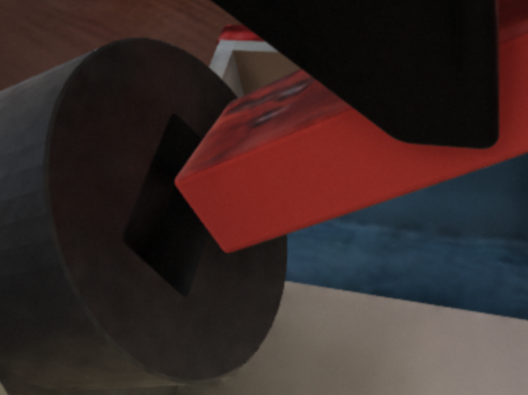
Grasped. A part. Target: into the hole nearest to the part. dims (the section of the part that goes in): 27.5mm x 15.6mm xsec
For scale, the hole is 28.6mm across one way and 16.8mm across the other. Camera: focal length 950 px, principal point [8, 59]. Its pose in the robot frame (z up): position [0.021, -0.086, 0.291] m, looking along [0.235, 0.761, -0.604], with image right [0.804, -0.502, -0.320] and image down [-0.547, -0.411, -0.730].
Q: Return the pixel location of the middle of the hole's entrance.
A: [179, 201]
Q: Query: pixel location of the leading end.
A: [225, 175]
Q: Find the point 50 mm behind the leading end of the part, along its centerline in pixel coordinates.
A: [509, 58]
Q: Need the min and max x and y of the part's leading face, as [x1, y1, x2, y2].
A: [168, 101, 275, 258]
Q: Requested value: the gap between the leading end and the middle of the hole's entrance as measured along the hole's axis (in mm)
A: 6.2 mm
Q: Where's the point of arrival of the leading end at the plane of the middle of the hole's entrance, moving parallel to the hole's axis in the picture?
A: [198, 182]
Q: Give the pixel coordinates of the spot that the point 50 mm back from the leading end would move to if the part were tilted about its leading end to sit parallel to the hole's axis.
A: [517, 99]
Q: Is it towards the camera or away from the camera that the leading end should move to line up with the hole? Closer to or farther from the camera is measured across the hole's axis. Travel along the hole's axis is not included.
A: Towards
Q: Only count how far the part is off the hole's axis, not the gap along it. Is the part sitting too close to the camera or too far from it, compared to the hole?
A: Too far
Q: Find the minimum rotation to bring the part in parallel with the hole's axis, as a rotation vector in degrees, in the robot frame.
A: [4, -1, -6]
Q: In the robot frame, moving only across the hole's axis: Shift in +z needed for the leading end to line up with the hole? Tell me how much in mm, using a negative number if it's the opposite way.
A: 2.0
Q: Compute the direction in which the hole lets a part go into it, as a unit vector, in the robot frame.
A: [-0.47, 0.75, -0.46]
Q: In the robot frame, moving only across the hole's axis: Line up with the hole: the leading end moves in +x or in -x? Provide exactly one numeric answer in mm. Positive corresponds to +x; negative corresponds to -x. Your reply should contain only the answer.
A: -5.8
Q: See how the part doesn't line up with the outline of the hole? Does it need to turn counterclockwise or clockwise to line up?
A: counterclockwise
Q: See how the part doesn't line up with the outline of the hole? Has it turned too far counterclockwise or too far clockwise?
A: clockwise
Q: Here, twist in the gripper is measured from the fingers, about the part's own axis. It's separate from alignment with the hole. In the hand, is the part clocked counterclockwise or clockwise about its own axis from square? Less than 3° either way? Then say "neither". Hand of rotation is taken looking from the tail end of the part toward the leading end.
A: Clockwise
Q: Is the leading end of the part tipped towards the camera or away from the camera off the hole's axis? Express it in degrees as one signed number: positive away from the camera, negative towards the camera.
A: -3
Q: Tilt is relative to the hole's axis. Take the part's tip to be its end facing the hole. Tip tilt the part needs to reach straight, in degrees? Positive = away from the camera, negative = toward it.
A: +3°
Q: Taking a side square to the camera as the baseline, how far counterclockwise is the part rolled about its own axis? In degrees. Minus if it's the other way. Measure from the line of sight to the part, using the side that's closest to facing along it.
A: 21
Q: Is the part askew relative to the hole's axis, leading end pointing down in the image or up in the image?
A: Down
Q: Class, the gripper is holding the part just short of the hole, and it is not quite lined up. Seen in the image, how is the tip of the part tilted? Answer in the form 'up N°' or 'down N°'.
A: down 6°
